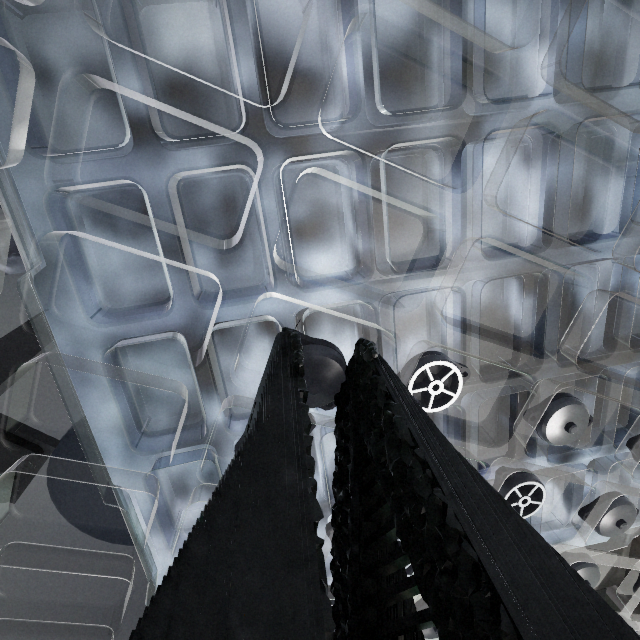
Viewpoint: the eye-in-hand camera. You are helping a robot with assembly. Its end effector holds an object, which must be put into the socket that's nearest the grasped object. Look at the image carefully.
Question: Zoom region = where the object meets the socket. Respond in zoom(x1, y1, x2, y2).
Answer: zoom(70, 190, 420, 540)
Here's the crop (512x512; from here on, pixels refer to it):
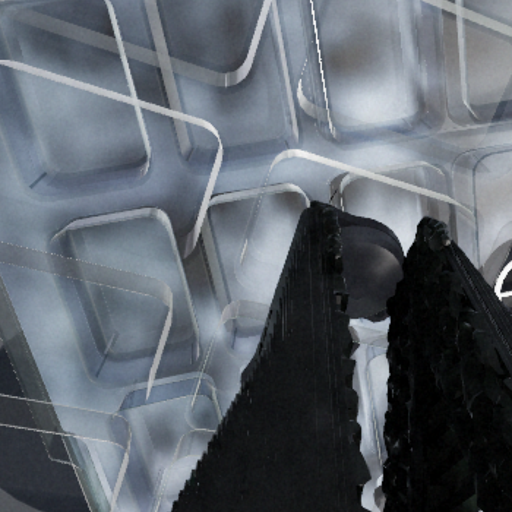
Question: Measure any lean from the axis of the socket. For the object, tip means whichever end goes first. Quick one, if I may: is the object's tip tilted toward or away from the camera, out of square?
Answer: Toward
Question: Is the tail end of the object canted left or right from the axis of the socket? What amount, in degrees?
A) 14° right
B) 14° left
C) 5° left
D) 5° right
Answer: C
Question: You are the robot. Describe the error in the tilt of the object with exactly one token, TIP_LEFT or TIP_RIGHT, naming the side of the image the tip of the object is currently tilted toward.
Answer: TIP_RIGHT
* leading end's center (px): (350, 261)
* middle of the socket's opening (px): (362, 247)
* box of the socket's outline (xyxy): [231, 148, 488, 331]
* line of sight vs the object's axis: 37°
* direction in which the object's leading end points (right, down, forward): [-0.14, -0.49, 0.86]
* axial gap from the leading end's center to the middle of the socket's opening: 4.5 mm
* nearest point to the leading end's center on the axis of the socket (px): (366, 258)
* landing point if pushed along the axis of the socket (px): (347, 250)
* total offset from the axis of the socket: 2.9 mm
